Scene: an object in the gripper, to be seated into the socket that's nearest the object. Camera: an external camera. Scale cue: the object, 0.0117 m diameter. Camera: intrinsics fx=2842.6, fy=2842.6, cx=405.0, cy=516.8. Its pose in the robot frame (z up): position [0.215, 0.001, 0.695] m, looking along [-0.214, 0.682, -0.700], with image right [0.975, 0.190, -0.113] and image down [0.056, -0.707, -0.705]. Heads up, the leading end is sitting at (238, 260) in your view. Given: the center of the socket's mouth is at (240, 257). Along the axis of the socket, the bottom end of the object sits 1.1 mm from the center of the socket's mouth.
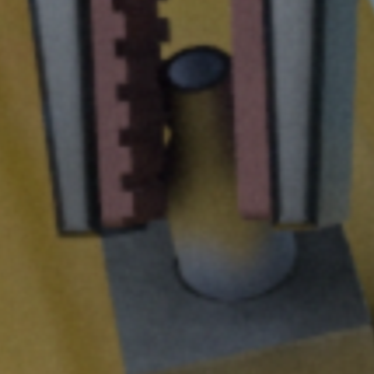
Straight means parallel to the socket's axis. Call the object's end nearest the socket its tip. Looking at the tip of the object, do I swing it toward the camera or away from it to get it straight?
Toward
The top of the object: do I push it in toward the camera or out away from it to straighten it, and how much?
Out away from the camera, 4.4 degrees
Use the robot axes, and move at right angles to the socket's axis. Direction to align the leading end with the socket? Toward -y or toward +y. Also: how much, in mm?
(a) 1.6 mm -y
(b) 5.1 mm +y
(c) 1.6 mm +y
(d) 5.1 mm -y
c
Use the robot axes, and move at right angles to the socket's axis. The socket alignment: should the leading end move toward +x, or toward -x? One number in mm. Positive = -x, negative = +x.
0.4
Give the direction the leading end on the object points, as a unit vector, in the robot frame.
[-0.01, 0.08, -1.00]
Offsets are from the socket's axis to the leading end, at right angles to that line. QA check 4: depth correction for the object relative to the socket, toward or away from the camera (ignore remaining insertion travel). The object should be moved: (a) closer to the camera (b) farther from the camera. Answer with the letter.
b
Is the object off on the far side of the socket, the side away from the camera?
No
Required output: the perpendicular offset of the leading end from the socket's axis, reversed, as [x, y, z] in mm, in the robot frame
[-0.4, 1.6, 0.0]
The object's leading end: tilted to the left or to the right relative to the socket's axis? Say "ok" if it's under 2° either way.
ok
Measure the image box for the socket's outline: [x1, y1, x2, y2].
[173, 214, 307, 301]
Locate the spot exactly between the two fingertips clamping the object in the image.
(206, 195)
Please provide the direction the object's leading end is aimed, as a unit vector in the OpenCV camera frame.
[0.12, 0.65, 0.75]
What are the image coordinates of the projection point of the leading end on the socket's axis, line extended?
(238, 249)
